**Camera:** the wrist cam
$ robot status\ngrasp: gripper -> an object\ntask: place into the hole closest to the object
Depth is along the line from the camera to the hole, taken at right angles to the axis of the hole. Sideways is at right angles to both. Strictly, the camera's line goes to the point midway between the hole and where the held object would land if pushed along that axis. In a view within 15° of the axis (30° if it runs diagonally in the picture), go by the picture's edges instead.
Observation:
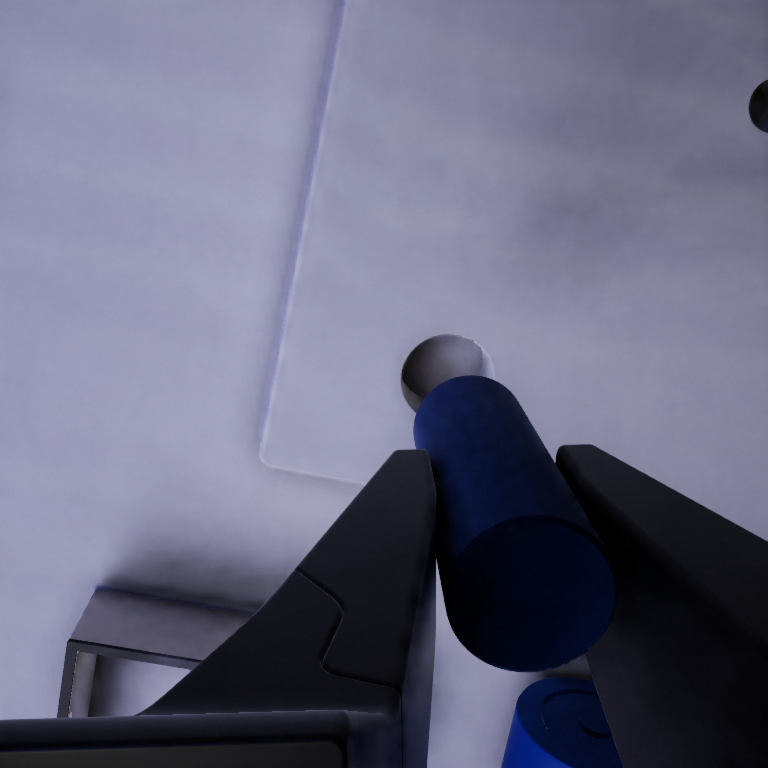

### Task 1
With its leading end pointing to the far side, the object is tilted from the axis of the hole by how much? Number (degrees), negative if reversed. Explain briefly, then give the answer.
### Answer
If it were straight, the object would be seen about 21° from end-on
It's seen about 20° from end-on
Its tail end leans 21 - 20 = 1° to the near side, so its leading end points to the far side
So: 1
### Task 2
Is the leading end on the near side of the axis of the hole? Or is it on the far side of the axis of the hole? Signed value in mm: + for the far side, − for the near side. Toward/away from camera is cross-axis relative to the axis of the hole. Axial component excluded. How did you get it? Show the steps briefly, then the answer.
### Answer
Leading end at (468, 428), hole at (447, 379)
Gap along the axis ≈ 35.0 mm
Pushed straight in, it lands at (444, 365)
Its miss has a component of 14.7 px to the near side
Scale that way ≈ 5.26 px/mm
Offset = 14.7 / 5.26 = 2.8 mm
So: -2.8
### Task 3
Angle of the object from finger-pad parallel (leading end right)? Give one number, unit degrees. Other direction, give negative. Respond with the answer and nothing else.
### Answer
-1
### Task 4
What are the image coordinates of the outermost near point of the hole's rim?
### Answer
(431, 337)
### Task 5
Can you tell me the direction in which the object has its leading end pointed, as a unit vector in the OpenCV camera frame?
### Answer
[-0.03, -0.27, 0.96]
